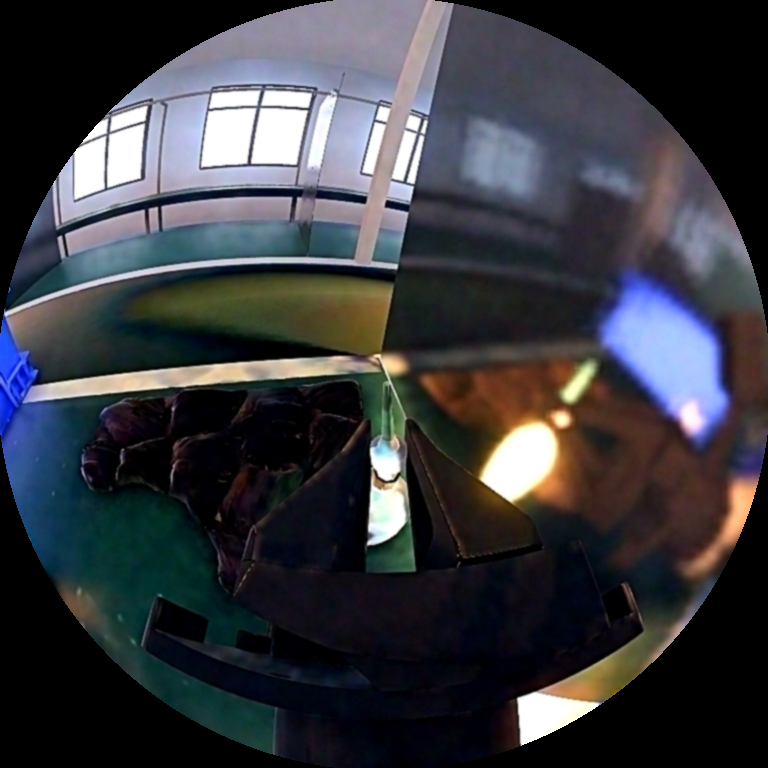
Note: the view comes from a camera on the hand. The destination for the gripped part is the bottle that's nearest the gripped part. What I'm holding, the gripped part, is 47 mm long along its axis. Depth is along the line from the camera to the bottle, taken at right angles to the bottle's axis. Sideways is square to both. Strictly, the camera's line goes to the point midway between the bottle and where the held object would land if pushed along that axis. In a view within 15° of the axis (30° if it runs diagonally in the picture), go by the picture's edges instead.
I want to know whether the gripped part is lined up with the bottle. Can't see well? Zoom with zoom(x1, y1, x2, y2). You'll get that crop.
zoom(350, 380, 460, 490)
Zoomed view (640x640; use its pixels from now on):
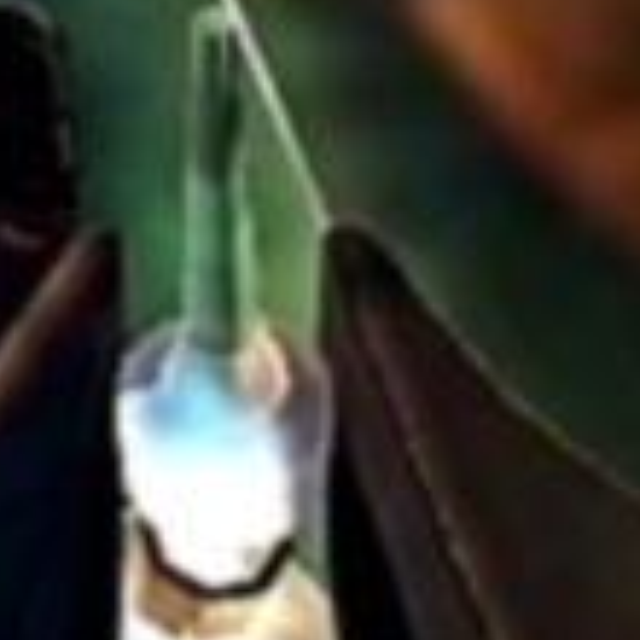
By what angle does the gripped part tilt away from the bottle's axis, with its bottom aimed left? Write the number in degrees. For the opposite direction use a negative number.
-13
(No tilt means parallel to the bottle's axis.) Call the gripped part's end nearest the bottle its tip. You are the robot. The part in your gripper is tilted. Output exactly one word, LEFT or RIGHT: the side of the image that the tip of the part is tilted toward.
RIGHT
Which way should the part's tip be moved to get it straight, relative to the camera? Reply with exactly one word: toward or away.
toward
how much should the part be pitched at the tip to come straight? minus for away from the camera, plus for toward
+6°
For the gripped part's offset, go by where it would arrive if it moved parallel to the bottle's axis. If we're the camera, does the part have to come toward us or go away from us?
toward us
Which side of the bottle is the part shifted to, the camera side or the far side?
The far side, 4.6 mm.
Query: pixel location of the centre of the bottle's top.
(215, 532)
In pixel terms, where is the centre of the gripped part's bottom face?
(225, 462)
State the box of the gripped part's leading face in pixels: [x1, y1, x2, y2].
[119, 375, 331, 556]
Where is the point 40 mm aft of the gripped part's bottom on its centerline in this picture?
(215, 106)
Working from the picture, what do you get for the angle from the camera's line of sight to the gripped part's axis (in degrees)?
30°
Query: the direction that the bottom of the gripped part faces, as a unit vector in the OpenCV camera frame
[0.03, 0.72, 0.69]
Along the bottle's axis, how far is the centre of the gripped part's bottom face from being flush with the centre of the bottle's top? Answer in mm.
2.3 mm
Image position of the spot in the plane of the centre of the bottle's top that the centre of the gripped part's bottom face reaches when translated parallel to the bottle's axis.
(218, 477)
